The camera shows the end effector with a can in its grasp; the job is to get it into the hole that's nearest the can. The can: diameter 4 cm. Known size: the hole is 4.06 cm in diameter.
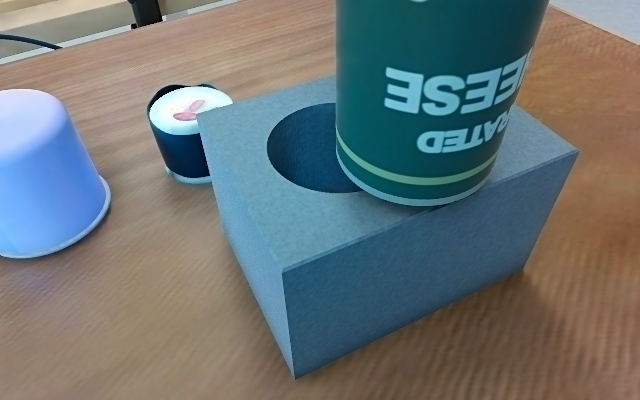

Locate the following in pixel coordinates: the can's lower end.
(413, 149)
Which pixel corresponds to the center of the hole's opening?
(337, 143)
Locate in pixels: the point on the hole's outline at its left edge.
(268, 138)
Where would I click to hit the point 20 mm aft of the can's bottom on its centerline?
(423, 83)
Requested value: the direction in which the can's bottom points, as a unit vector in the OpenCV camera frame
[0.03, 0.67, 0.75]
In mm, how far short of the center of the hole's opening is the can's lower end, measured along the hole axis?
6.8 mm
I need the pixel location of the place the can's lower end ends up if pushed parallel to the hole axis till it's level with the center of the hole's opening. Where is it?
(410, 169)
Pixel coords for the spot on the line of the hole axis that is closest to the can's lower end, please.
(338, 123)
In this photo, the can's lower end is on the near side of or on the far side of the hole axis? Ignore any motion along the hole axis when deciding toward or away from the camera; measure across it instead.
Near side
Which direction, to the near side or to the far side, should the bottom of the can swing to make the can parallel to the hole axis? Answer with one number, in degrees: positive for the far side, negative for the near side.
-3
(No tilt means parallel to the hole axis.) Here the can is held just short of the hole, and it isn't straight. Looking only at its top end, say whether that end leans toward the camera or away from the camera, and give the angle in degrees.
Toward the camera, 3°
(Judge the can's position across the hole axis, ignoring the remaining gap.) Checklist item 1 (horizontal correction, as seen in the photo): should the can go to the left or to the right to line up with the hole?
Left
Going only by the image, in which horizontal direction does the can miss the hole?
Rightward
